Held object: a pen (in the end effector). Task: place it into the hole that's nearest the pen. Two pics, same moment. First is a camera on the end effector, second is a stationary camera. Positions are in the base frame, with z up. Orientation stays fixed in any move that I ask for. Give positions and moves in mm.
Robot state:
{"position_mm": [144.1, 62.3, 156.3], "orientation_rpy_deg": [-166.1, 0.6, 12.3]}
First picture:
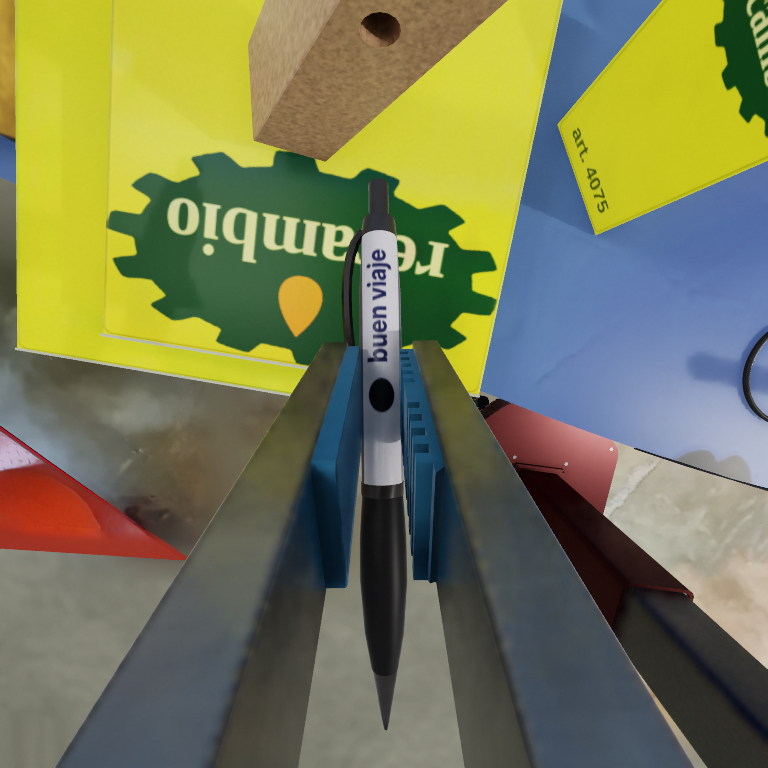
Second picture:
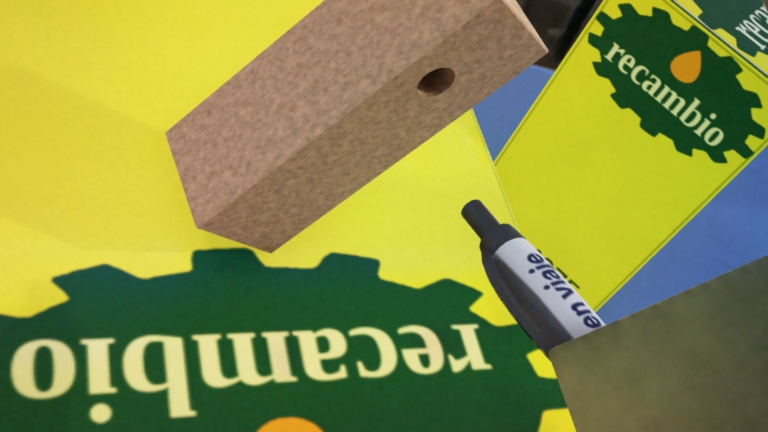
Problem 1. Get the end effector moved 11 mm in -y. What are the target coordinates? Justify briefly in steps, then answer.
Now at [144.1, 62.3, 156.3]
Move by [0.0, -11.0, 0.0]
x: 144.1 + 0.0 = 144.1
y: 62.3 - 11.0 = 51.3
z: 156.3 + 0.0 = 156.3
Answer: [144.1, 51.3, 156.3]
